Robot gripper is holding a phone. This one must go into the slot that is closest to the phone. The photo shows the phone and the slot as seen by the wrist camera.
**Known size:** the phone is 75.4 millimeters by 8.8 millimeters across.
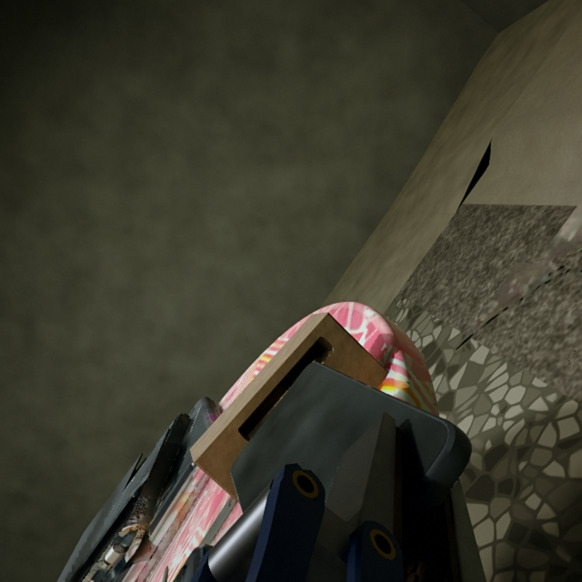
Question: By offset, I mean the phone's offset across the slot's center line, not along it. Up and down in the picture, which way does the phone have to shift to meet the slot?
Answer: Up
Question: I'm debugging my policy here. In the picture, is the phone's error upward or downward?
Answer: Downward
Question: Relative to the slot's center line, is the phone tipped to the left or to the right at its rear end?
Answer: left
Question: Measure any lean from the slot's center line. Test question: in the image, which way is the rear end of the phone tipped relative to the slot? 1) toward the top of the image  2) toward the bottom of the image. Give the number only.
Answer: 2
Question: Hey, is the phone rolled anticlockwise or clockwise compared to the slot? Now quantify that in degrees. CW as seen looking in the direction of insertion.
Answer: anticlockwise, 5 degrees
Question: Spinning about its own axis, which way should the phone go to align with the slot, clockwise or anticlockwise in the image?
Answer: It should go clockwise.
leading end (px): (276, 416)
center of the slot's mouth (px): (287, 388)
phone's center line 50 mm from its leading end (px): (295, 440)
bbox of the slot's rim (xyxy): [236, 334, 335, 445]
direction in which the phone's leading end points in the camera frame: [-0.21, 0.02, 0.98]
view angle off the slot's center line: 15 degrees
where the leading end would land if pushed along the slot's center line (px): (263, 408)
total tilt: 4 degrees
